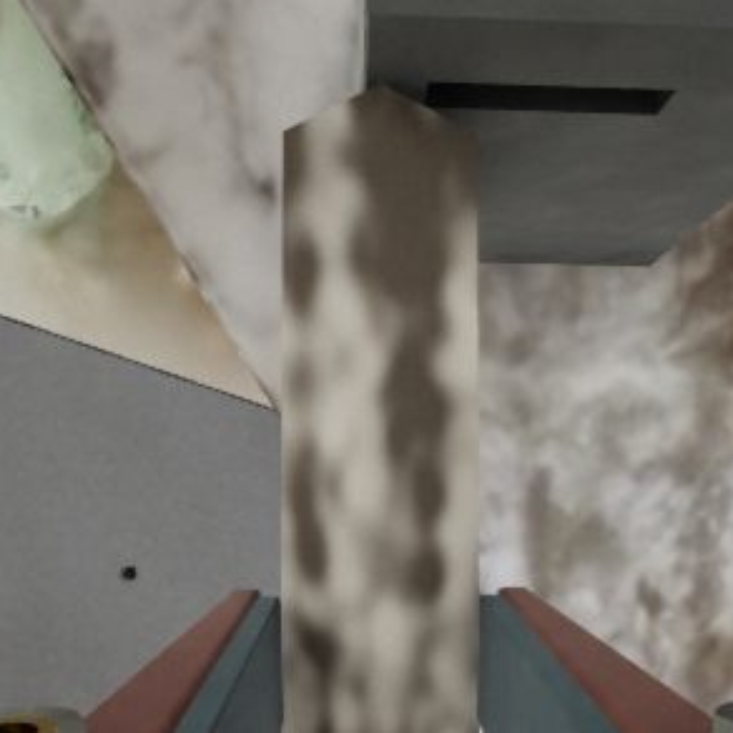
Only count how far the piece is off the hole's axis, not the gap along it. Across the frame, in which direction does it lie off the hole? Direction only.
left

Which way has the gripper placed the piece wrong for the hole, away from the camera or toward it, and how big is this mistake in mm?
Toward the camera, 5 mm.

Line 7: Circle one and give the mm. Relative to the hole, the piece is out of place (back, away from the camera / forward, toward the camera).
Forward, toward the camera, 5 mm

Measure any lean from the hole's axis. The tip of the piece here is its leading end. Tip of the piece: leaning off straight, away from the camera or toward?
Toward

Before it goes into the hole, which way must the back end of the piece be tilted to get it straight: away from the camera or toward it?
The back end must be tilted 4.7° toward the camera.

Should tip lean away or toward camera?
away
